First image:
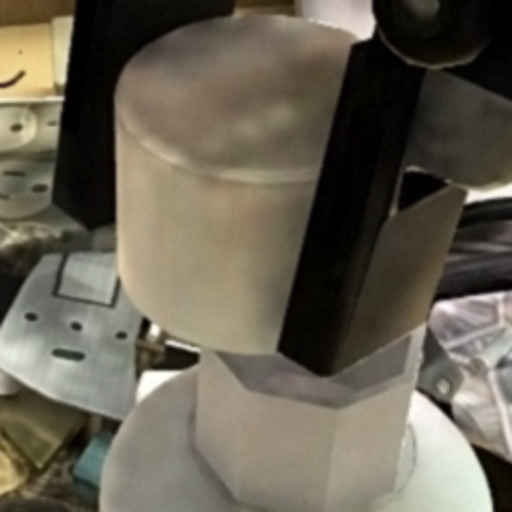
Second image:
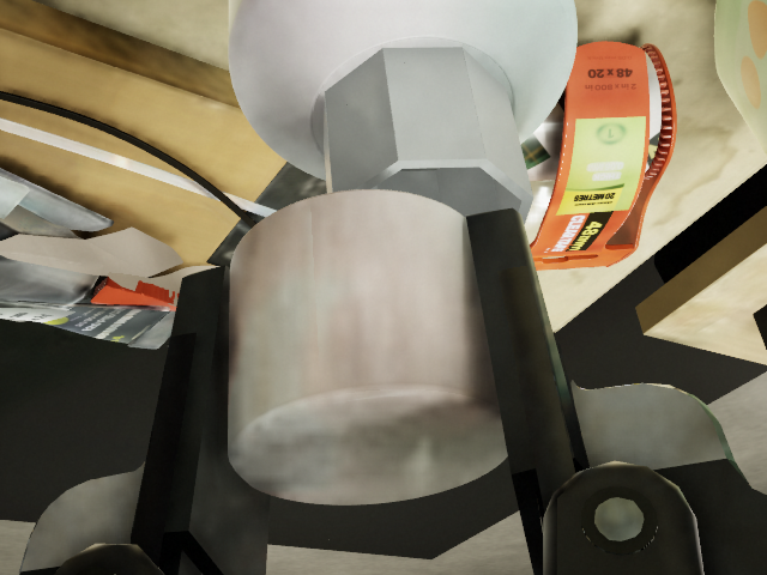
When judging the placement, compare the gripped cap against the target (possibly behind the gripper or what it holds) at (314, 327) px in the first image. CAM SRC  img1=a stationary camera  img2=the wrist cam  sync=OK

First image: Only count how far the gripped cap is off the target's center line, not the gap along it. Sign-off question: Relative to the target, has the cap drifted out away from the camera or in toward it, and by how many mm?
Out away from the camera, 5.7 mm
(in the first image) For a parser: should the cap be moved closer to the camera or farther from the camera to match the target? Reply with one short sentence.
It should be moved closer to the camera.
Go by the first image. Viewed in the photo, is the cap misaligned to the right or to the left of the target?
Left
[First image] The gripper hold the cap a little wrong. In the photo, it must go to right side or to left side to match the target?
Right side
